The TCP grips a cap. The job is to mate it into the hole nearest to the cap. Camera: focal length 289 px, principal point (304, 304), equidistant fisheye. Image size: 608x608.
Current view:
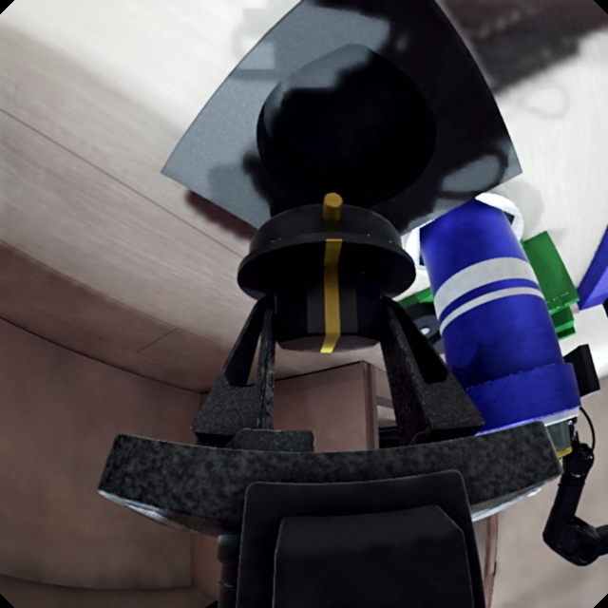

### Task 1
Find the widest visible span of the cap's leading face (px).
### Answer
146

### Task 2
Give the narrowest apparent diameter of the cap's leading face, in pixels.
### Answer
73

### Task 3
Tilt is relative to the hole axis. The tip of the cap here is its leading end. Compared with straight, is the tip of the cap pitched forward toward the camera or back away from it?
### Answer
The tip is pitched forward toward the camera.

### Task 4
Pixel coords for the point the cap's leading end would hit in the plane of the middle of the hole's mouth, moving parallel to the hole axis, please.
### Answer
(324, 206)

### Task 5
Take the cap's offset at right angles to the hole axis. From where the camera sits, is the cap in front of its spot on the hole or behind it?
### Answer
behind

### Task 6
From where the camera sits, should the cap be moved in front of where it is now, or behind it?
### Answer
in front

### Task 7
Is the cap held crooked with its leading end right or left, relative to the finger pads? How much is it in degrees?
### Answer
0 degrees

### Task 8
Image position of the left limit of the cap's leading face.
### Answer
(255, 252)

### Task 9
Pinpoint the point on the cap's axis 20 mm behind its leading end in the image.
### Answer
(327, 286)

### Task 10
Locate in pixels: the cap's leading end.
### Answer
(325, 246)

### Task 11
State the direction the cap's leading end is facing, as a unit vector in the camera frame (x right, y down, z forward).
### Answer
[0.00, -0.95, 0.30]

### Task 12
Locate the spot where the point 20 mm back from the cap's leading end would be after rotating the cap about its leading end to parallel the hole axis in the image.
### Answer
(326, 281)

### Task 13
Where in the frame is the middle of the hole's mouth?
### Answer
(348, 142)

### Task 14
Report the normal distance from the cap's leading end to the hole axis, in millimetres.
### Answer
40.0
